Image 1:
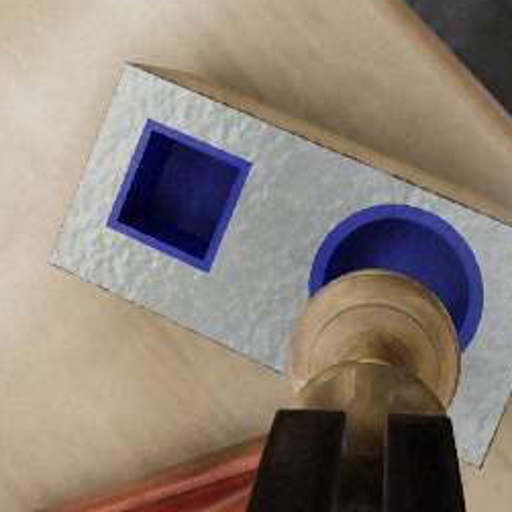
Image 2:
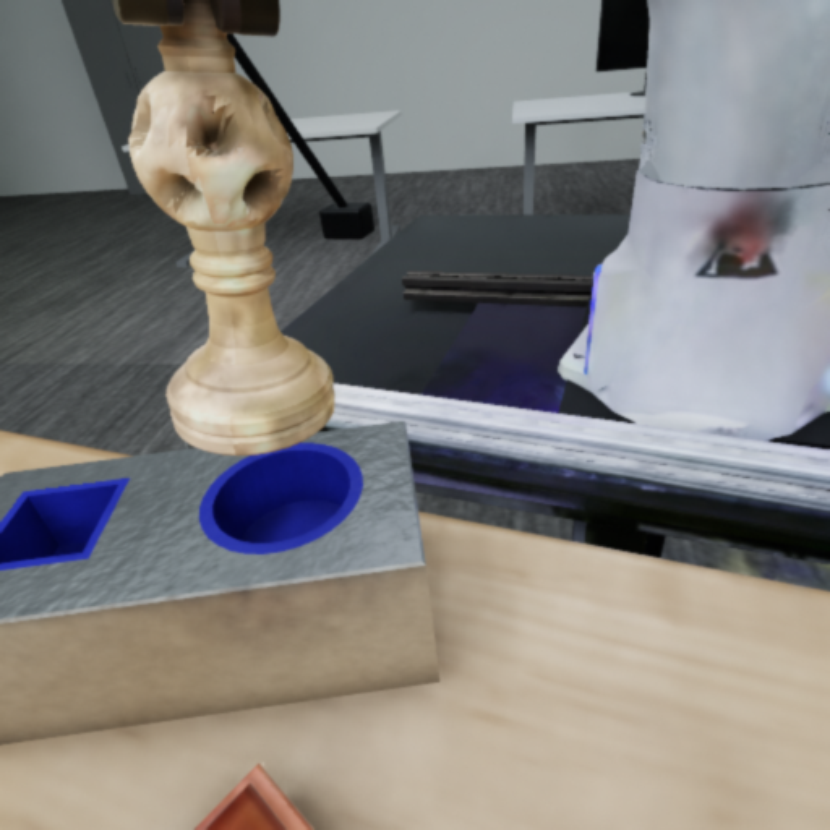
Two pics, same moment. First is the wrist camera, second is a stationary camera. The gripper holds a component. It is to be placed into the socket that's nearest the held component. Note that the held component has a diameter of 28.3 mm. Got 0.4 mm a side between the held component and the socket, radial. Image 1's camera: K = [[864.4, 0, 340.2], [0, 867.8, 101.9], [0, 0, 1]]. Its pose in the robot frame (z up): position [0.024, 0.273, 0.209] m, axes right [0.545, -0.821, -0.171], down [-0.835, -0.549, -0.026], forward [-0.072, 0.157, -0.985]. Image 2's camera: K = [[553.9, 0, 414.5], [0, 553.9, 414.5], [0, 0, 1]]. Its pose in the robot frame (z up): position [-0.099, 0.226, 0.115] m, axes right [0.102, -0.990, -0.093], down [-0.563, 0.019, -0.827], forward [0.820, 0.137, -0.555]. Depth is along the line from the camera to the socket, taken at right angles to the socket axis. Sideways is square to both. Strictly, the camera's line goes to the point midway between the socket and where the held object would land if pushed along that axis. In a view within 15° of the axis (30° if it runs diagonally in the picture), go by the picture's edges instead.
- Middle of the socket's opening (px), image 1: [394, 292]
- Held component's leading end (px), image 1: [375, 350]
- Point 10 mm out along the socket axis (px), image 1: [388, 302]
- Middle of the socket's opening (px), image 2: [282, 491]
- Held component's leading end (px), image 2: [257, 411]
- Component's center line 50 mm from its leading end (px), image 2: [208, 96]
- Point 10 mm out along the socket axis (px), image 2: [271, 455]
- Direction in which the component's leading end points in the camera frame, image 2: [-0.02, 0.84, 0.54]
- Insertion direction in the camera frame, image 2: [0.09, 0.83, 0.56]
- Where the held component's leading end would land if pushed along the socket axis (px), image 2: [286, 508]
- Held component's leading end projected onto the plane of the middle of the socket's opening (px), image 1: [390, 319]
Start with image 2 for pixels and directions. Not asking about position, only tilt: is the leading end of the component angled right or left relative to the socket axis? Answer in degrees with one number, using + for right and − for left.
-6.7
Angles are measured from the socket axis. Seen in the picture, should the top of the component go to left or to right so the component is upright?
left
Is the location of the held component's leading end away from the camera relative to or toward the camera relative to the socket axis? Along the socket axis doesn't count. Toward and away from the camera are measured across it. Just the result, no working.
Toward
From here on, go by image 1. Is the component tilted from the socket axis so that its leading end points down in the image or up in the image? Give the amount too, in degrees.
Up, 1.9°
